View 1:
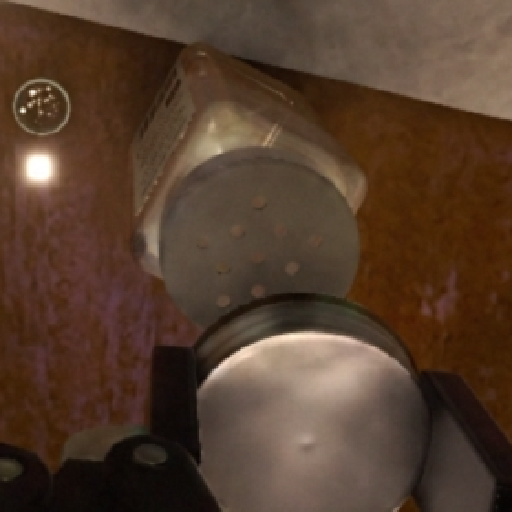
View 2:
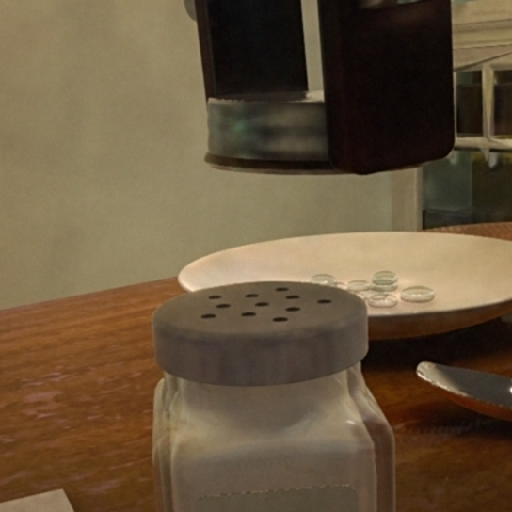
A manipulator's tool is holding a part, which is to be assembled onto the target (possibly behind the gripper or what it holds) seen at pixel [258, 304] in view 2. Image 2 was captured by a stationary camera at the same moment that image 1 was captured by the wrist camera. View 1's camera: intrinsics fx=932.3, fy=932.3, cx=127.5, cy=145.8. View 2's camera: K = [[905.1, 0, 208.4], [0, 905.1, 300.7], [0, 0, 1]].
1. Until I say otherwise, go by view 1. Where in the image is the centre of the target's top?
[260, 255]
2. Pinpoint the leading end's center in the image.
[296, 400]
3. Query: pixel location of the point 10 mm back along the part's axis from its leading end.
[304, 433]
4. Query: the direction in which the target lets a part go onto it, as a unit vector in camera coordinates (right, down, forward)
[0.00, -0.27, 0.96]
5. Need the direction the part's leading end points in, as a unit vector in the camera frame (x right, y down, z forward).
[0.03, -0.30, 0.95]
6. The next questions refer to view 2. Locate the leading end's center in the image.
[316, 161]
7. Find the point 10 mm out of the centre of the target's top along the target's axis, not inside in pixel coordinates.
[255, 252]
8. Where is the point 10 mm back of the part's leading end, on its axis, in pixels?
[317, 108]
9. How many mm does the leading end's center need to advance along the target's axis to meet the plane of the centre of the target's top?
24.7 mm
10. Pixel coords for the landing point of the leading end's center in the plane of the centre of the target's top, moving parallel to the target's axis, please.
[321, 285]
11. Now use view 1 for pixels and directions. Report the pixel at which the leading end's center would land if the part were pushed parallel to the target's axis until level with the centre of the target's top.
[275, 336]
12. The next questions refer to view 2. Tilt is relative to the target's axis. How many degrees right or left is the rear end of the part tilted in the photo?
2° right.
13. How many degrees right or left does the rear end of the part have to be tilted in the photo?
2° left.
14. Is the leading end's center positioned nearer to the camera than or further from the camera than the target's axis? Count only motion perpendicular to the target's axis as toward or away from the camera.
further
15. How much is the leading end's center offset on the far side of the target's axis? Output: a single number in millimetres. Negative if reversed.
13.2
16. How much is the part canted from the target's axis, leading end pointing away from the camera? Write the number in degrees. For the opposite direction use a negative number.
0
